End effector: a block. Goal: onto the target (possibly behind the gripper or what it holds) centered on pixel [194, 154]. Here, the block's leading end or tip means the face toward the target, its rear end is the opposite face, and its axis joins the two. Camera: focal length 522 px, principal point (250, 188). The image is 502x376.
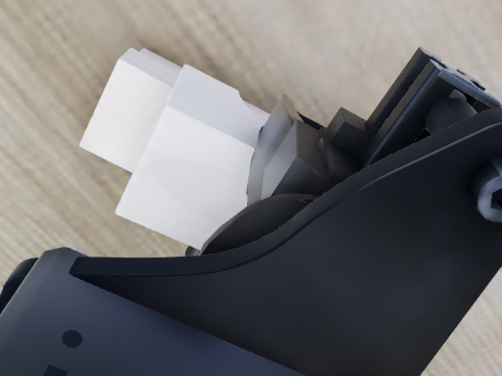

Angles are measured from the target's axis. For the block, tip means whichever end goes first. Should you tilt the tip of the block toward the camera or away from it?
away
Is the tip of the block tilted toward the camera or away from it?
toward
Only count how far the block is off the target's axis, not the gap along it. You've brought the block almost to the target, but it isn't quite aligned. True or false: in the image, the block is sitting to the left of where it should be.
False
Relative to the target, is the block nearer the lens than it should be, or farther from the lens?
Nearer
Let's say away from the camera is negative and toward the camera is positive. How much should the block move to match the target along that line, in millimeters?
-4.1 mm
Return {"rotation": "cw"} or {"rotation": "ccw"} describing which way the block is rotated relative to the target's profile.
{"rotation": "ccw"}
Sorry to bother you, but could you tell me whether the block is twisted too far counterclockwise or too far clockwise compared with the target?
Counterclockwise
